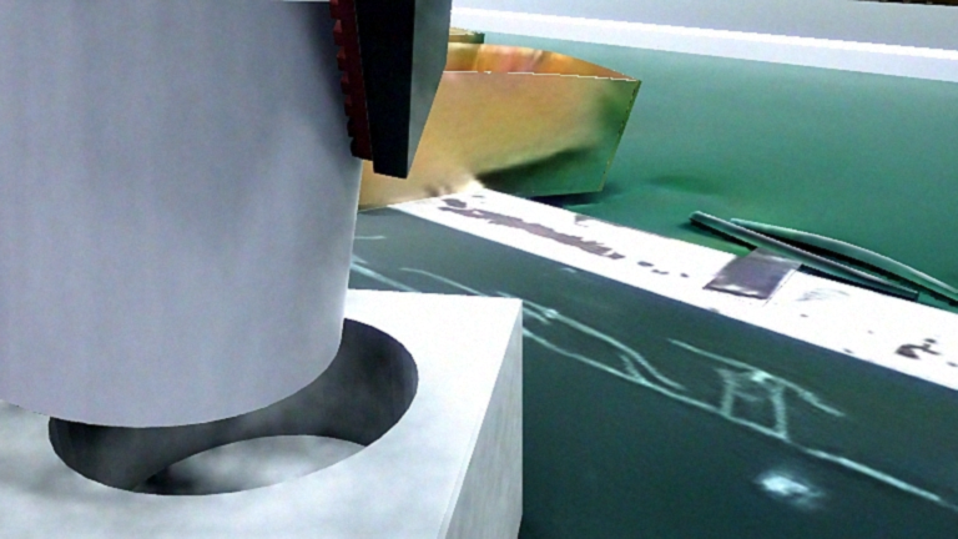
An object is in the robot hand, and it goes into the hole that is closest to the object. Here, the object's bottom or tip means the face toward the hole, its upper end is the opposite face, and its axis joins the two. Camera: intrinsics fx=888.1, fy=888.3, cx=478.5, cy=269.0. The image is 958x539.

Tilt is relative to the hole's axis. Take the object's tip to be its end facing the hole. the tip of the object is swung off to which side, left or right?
left
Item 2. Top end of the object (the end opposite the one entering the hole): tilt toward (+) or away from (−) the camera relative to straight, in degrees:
5°
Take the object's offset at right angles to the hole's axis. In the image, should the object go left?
No
